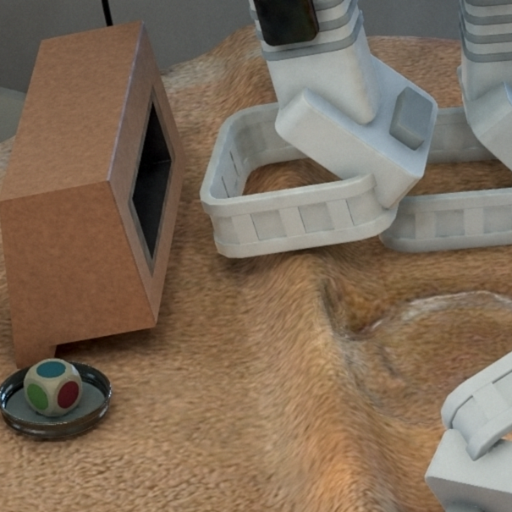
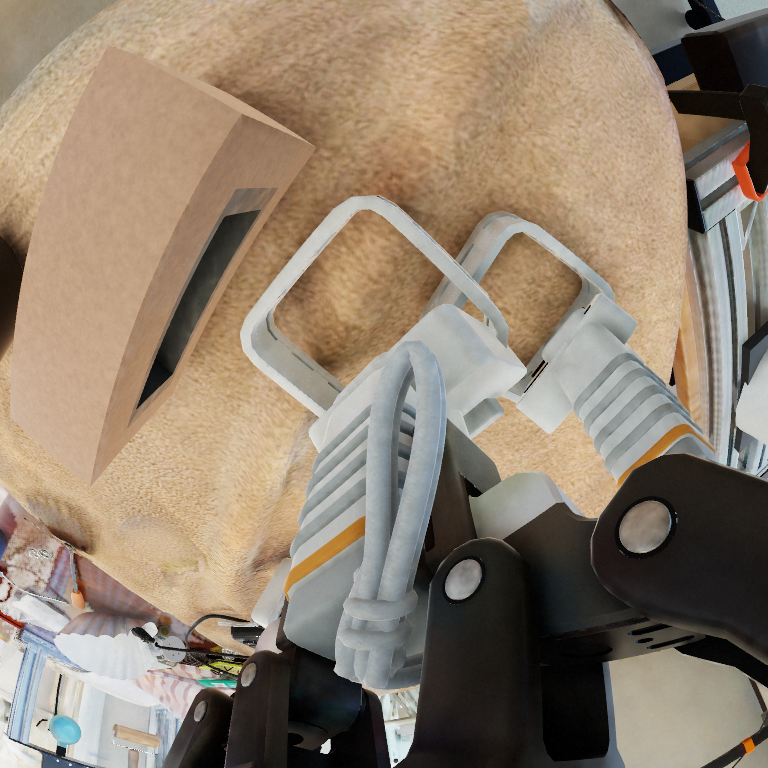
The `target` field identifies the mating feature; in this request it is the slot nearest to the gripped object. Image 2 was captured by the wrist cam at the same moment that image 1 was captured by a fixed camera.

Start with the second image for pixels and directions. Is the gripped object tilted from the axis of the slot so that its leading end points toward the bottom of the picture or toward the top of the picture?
Up

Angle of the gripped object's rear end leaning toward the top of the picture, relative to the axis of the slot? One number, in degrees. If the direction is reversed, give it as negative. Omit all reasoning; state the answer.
-5

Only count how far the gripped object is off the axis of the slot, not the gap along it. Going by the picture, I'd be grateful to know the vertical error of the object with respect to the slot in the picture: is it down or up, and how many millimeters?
Up, 36 mm

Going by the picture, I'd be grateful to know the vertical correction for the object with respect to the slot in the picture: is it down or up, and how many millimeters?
Down, 36 mm

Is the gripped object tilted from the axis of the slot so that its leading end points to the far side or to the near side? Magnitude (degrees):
Near side, 1 deg

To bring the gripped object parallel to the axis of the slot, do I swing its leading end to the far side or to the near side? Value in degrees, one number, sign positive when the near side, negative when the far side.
-1

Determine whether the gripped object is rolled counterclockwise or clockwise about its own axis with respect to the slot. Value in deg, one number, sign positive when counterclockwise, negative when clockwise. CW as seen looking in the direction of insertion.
1

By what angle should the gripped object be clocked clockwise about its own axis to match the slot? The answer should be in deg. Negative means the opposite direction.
1

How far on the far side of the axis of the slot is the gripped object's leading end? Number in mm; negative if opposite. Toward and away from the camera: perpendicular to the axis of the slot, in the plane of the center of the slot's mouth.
11

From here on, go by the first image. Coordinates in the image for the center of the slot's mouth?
[152, 179]

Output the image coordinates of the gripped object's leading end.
[218, 185]

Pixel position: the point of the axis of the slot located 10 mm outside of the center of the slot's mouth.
[176, 174]

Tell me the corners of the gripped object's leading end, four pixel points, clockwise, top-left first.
[222, 119], [239, 172], [215, 253], [196, 198]

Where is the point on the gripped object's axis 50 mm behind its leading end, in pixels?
[334, 167]

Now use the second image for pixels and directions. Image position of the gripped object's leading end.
[296, 258]

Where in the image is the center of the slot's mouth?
[190, 312]

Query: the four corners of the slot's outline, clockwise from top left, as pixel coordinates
[224, 216], [261, 209], [172, 374], [135, 410]

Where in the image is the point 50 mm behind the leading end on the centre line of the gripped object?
[396, 346]

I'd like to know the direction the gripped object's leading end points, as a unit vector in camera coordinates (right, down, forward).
[-0.73, -0.62, -0.27]

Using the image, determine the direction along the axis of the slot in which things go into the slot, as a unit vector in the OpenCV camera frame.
[-0.79, -0.56, -0.25]

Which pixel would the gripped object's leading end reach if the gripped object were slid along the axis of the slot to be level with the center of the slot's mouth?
[256, 231]

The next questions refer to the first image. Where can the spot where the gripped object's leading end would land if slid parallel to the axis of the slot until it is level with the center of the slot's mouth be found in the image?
[175, 193]
